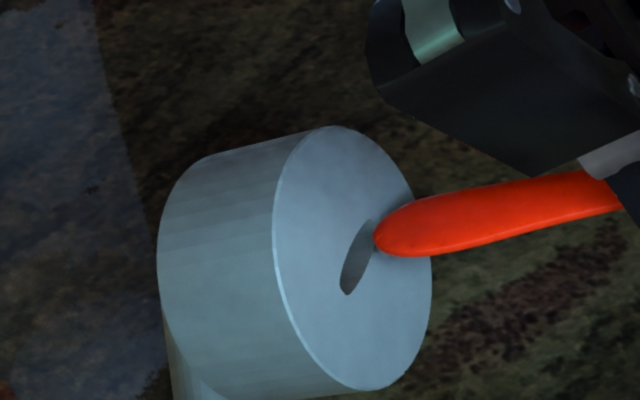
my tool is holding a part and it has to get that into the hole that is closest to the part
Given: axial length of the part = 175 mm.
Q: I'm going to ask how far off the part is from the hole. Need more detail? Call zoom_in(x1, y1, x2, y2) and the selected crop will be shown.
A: zoom_in(280, 40, 640, 400)
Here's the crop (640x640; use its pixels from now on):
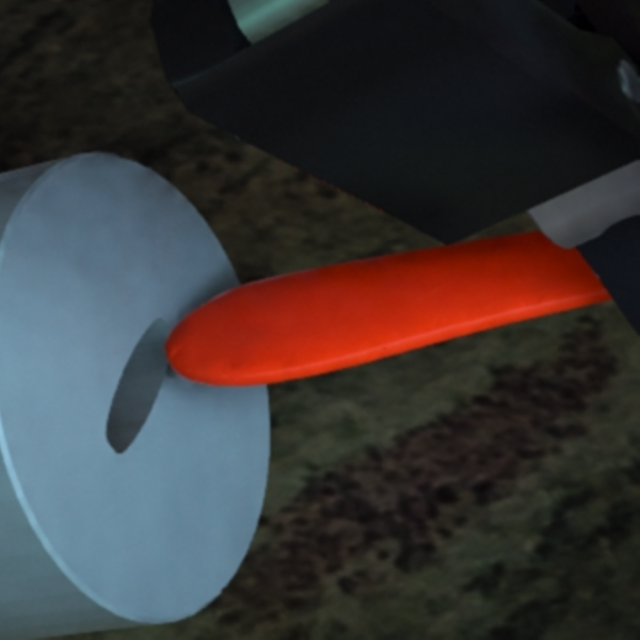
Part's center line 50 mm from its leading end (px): (528, 276)
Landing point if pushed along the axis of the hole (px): (163, 349)
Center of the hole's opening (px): (139, 384)
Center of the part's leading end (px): (165, 349)
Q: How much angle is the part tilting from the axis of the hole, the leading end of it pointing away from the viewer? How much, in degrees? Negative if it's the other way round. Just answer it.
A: -17.6
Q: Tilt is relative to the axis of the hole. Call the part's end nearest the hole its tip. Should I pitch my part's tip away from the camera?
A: Yes.
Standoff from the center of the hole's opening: 0.2 mm
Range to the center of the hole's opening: 36.8 cm
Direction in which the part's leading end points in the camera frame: [-0.93, 0.19, 0.32]
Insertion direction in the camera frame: [-0.79, 0.17, 0.59]
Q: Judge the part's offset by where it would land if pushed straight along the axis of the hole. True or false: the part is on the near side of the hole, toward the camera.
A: False
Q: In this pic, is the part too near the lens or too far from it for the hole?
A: Too far
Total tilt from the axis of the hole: 17.6°
